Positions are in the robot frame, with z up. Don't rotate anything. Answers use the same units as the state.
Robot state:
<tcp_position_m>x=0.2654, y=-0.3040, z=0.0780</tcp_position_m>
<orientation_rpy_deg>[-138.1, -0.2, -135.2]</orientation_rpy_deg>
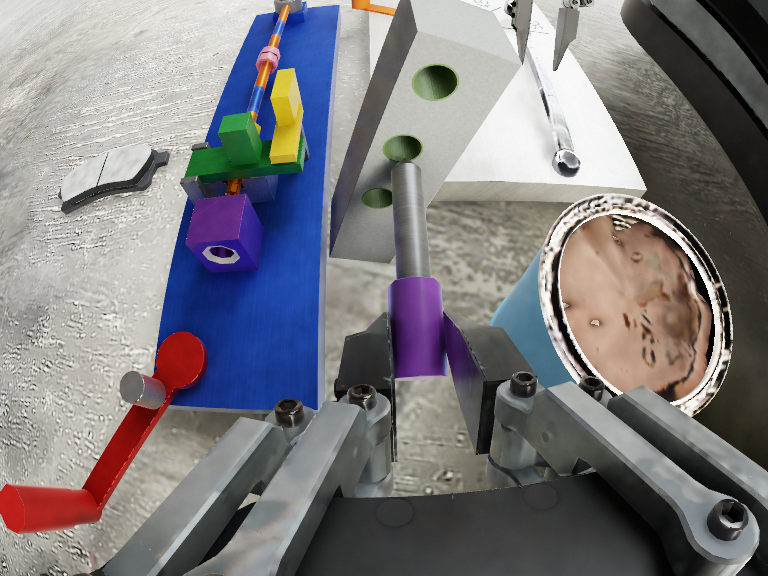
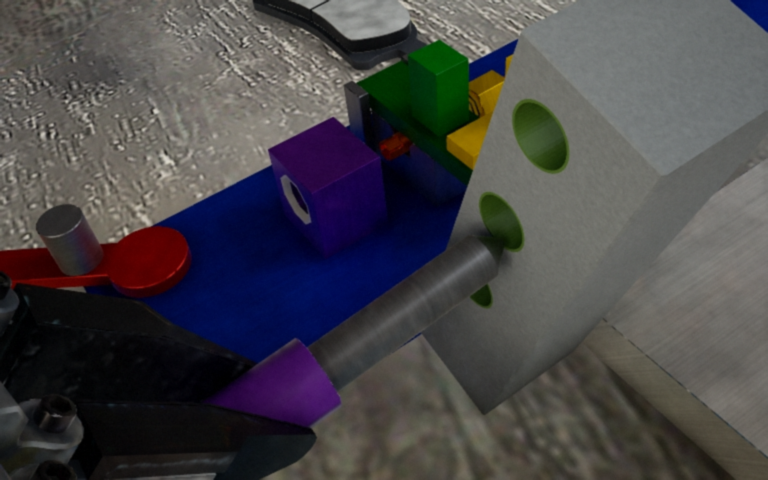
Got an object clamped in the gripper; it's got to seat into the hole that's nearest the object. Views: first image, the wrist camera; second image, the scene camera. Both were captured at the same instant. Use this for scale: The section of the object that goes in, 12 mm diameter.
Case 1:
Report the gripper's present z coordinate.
0.0780

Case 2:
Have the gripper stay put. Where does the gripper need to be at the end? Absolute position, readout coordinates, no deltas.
x=0.2654, y=-0.3040, z=0.0780
